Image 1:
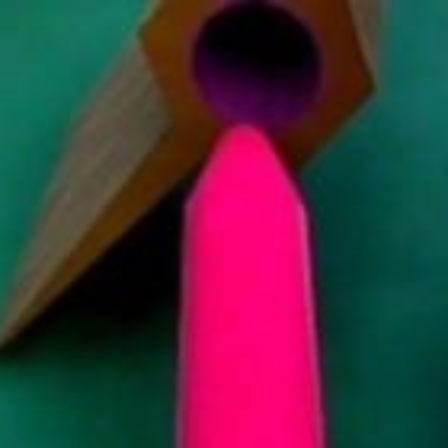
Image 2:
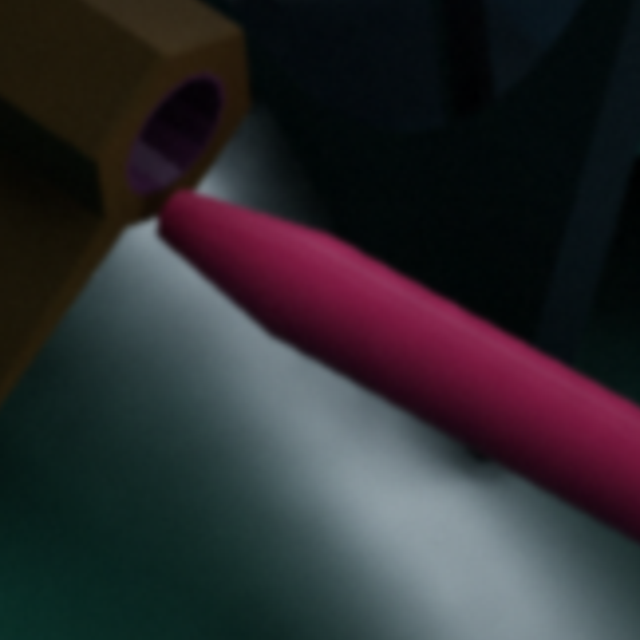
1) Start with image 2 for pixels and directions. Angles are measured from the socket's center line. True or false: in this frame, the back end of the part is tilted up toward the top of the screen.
True
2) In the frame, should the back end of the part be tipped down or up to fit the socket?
down
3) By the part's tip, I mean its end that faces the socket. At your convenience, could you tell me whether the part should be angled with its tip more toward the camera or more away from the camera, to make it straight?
Away
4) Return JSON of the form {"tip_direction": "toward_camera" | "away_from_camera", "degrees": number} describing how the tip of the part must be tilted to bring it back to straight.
{"tip_direction": "away_from_camera", "degrees": 3}
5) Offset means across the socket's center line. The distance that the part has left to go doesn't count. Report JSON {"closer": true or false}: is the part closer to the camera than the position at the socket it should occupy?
{"closer": false}
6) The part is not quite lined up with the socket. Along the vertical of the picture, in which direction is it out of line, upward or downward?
Downward
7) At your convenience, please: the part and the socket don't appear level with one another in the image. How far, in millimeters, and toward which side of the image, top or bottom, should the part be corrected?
Toward the top, 5 mm
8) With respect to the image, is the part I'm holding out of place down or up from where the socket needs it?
down
